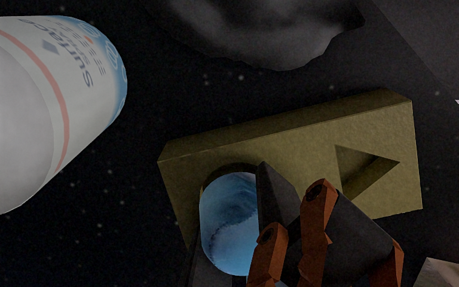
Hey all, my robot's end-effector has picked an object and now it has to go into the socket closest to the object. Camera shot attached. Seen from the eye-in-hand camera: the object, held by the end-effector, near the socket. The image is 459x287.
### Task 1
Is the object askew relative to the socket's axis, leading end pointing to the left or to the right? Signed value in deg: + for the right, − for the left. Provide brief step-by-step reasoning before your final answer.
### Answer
Leading end at [237, 205]
30 mm back along its center line: [246, 246]
If it were straight, that would be at [238, 240]
The difference has a component of 7.5 px to the right
At about 2.35 px/mm, that's 7.5 / 2.35 = 3.2 mm
Its tail end leans asin(3.2 / 30) = 6° that way, so its leading end points to the left
=> -6

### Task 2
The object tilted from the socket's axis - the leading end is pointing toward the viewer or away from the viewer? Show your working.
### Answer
If it were straight, the object would be seen about 29° from end-on
It's seen about 36° from end-on
Its tail end leans 36 - 29 = 7° away from the viewer, so its leading end points toward the viewer
=> toward

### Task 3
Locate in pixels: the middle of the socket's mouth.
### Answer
[238, 198]

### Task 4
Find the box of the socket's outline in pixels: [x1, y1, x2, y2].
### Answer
[200, 162, 278, 232]

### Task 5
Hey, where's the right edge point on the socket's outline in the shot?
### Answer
[278, 197]

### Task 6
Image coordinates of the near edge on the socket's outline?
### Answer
[237, 162]

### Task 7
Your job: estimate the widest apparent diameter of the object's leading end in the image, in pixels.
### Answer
77 px

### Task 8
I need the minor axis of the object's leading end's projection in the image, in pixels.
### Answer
63 px

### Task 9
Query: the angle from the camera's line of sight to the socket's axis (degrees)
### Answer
28 deg

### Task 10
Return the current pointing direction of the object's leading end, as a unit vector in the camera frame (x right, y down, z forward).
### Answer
[-0.10, -0.44, 0.89]

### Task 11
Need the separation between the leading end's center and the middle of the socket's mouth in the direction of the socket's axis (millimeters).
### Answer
7.6 mm

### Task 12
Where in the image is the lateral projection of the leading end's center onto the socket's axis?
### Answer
[239, 205]

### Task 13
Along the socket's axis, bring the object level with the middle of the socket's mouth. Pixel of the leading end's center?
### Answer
[237, 198]

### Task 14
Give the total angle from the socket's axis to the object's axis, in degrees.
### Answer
9 deg
